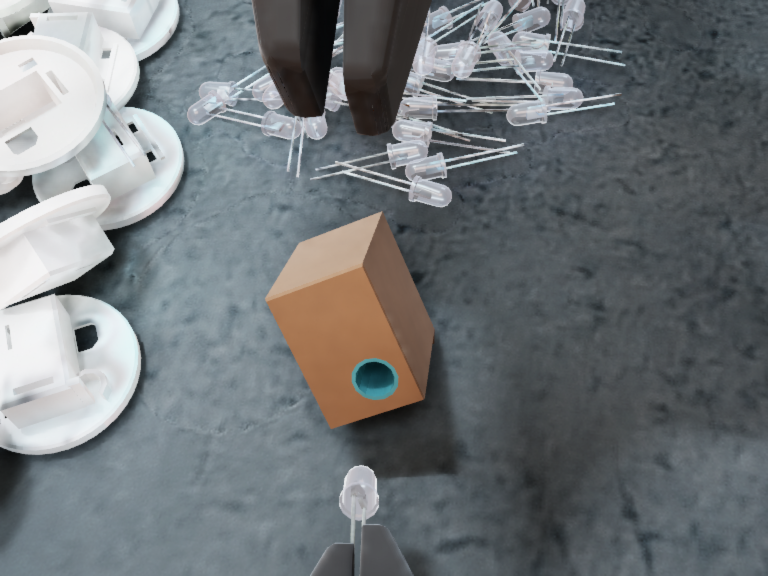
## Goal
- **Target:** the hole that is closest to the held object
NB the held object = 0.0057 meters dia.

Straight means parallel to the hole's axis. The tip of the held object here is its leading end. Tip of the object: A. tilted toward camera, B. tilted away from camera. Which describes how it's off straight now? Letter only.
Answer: B
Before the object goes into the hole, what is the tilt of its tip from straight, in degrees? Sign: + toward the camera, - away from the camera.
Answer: -9°
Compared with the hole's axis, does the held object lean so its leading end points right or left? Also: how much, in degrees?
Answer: left, 4°
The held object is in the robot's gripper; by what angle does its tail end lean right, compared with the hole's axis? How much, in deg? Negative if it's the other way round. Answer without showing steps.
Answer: 4
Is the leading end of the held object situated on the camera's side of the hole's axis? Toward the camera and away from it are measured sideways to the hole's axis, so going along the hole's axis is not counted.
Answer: no
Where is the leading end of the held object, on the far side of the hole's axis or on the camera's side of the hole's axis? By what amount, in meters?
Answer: far side, 0.010 m
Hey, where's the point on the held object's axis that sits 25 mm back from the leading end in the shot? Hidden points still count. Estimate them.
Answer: [353, 568]
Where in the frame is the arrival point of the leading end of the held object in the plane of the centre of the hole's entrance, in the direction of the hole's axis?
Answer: [371, 431]
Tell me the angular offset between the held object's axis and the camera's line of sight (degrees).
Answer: 27°
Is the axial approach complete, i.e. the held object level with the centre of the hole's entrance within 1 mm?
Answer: no
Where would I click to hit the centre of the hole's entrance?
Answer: [374, 379]
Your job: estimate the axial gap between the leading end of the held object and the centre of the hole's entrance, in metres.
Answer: 0.012 m
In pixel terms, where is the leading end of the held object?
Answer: [361, 474]
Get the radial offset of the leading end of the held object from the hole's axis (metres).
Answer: 0.010 m
